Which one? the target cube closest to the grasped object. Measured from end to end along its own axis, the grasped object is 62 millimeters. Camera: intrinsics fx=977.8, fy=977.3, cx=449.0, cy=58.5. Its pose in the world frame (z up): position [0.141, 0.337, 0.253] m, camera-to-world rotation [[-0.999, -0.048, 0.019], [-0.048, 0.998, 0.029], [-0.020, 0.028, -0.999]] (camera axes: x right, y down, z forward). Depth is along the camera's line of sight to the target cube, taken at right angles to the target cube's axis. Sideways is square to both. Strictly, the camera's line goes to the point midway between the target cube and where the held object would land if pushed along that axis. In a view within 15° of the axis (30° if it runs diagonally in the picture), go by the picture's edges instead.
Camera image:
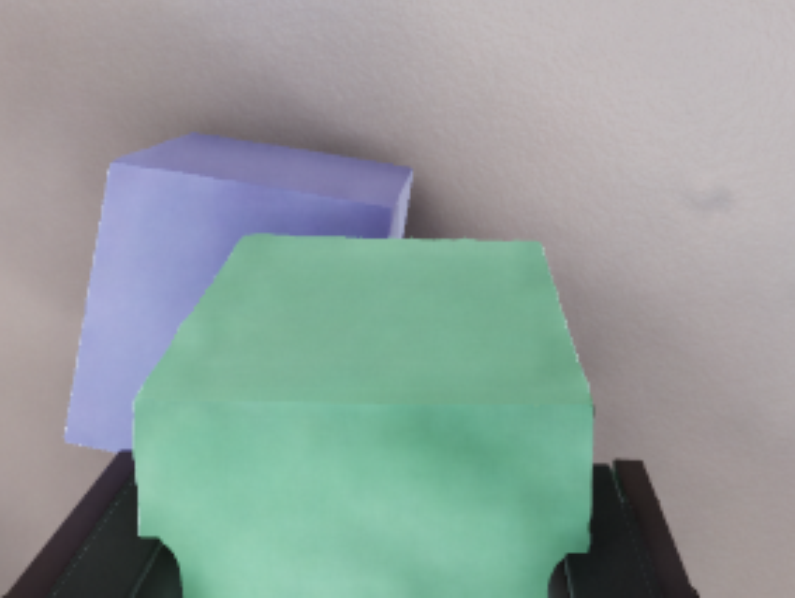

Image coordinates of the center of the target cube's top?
[227, 327]

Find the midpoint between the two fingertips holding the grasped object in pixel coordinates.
[380, 500]

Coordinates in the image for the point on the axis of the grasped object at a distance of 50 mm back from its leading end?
[371, 551]

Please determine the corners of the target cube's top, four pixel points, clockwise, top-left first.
[107, 156], [396, 207], [347, 497], [60, 445]

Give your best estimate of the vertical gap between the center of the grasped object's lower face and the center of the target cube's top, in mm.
7 mm

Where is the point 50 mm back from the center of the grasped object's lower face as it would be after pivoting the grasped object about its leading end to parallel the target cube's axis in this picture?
[364, 500]

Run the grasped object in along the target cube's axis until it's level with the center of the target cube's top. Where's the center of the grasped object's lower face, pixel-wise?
[394, 366]

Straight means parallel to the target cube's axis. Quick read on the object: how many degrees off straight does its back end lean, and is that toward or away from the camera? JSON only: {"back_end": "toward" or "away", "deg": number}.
{"back_end": "away", "deg": 7}

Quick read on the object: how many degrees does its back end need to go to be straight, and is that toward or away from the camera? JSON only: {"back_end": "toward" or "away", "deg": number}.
{"back_end": "toward", "deg": 7}

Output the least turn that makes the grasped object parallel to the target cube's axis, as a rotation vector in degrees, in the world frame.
[9, 2, 0]

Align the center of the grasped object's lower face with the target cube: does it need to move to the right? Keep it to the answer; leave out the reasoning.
No

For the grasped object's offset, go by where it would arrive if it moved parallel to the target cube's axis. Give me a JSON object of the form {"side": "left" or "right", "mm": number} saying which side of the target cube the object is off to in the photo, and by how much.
{"side": "right", "mm": 34}

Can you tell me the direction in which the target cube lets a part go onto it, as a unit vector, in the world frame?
[0.00, 0.00, -1.00]

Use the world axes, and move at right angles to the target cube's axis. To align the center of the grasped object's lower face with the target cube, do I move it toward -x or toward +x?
+x

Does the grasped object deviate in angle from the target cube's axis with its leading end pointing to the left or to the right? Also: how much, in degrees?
Left, 5 deg

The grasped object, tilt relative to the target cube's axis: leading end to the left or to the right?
Left

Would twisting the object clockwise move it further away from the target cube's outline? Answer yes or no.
No

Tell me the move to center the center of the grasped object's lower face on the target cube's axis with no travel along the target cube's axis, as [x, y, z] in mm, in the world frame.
[34.2, -6.1, 0.0]

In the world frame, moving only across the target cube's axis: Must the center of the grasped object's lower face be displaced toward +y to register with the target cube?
No
